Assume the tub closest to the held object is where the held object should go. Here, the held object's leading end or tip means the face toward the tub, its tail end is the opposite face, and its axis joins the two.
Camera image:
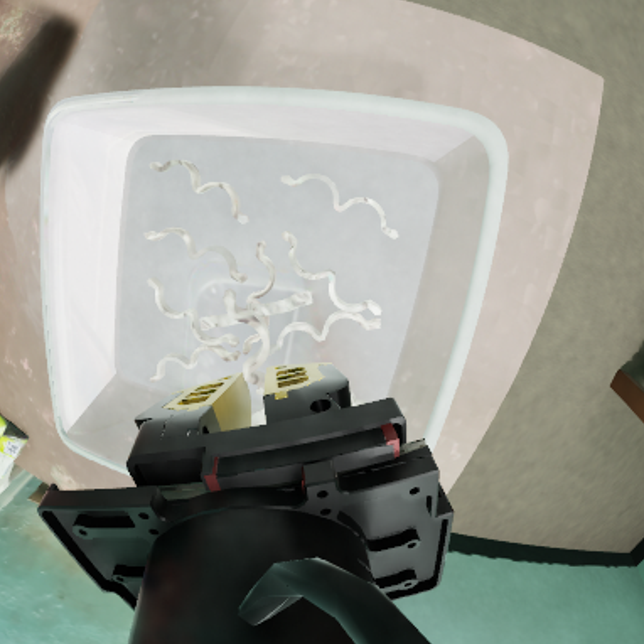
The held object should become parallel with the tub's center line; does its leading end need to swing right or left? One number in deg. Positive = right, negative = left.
+15
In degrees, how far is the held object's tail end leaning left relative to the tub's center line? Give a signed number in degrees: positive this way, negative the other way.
-15
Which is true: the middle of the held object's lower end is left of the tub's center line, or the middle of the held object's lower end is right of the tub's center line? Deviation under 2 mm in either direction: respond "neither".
Right
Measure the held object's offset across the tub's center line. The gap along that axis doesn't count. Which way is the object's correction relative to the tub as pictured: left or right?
Left
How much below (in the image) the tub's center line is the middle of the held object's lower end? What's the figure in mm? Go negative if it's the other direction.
+7.3
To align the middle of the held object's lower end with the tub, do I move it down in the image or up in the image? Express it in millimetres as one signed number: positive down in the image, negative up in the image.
-7.3
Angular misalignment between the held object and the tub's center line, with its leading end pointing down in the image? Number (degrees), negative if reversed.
-7
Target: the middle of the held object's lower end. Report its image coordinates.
(256, 365)
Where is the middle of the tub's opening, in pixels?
(214, 337)
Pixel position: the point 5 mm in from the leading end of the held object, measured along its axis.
(256, 371)
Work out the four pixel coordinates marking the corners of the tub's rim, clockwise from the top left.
(45, 113), (493, 134), (384, 539), (63, 444)
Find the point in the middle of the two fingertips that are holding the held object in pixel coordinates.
(258, 381)
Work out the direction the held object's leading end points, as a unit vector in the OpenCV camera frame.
[0.04, -0.39, 0.92]
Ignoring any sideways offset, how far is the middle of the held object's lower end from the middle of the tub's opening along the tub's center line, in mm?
9.3 mm
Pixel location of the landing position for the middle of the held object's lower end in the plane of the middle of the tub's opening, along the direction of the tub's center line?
(262, 357)
